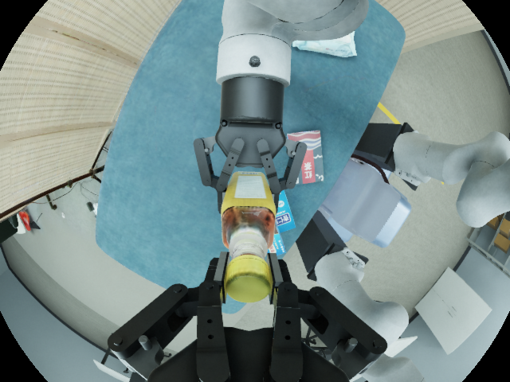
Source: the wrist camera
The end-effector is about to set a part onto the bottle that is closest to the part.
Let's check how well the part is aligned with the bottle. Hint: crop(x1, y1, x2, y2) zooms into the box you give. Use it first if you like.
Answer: crop(200, 230, 300, 330)
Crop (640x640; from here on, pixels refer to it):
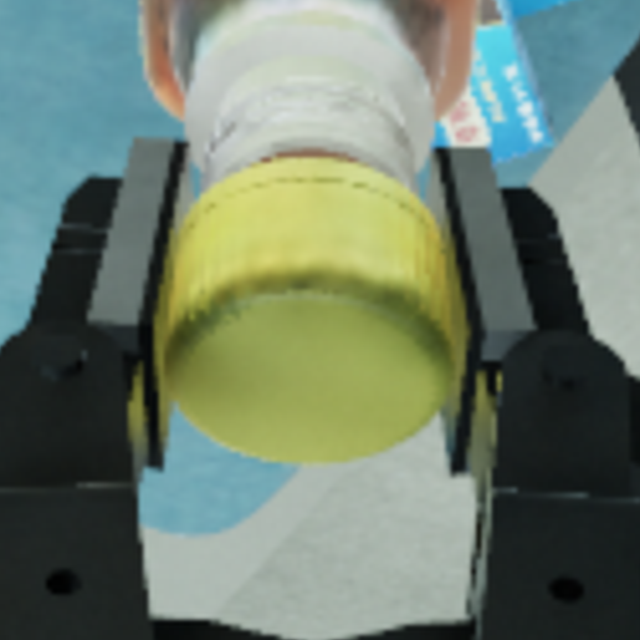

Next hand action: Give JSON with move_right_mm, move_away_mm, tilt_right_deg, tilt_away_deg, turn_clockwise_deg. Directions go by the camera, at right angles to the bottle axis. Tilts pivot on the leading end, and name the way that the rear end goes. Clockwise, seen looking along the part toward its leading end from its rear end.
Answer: {"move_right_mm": 0.0, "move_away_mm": 0.0, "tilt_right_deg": 0, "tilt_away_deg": -2, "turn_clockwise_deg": 0}

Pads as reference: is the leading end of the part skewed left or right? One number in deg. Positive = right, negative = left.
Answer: 0.0
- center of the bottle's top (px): x=309, y=218
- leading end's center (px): x=309, y=253
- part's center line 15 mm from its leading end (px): x=309, y=345
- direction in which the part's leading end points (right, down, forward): [-0.03, -0.35, 0.94]
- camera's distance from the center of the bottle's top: 15.4 cm
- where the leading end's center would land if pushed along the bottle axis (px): x=309, y=218
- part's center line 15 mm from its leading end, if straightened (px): x=309, y=342
